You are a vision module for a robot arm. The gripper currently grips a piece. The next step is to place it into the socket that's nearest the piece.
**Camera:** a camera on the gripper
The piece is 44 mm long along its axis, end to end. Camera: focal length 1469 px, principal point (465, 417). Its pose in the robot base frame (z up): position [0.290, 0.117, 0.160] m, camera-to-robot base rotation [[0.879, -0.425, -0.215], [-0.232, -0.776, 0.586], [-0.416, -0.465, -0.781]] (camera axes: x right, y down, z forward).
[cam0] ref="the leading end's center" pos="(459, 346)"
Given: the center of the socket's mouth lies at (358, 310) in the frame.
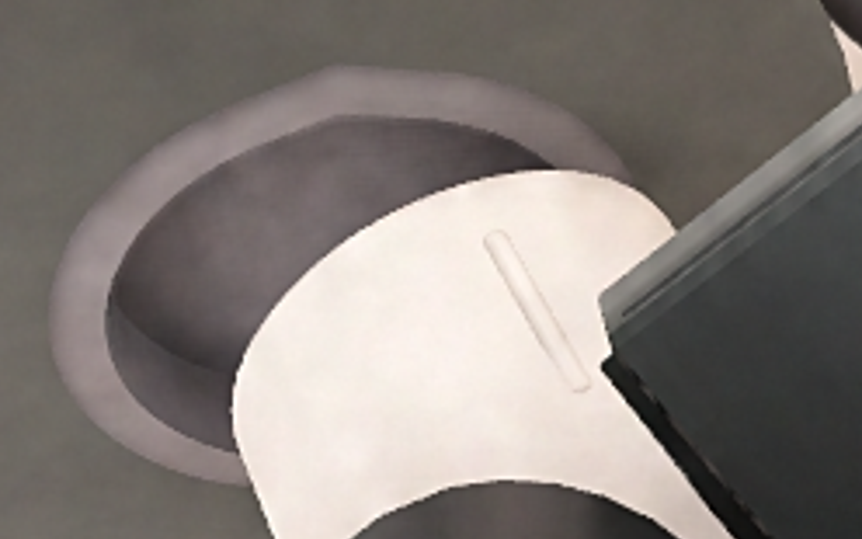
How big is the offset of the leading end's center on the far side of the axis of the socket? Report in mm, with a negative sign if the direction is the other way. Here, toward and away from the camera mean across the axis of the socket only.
2
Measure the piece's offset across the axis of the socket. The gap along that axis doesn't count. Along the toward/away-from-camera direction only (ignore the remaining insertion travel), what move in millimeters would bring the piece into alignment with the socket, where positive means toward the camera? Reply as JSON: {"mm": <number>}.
{"mm": 2}
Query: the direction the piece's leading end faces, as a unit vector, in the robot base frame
[-0.13, 0.99, 0.10]
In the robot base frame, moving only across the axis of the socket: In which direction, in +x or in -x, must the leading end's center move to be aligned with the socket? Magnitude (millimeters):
7 mm -x
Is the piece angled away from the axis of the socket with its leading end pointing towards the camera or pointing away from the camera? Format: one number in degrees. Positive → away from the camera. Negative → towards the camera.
-3
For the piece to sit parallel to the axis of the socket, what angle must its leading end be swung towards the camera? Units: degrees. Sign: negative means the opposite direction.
-3
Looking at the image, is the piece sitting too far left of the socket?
No
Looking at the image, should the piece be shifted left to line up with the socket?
Yes
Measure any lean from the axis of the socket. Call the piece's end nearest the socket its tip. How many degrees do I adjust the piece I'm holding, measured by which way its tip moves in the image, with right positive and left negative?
9°
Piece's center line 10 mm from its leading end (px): (505, 434)
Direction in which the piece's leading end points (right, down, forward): [-0.39, -0.76, 0.53]
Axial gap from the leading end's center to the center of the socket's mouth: 6 mm
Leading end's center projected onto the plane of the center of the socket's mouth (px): (444, 299)
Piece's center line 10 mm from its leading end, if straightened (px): (487, 437)
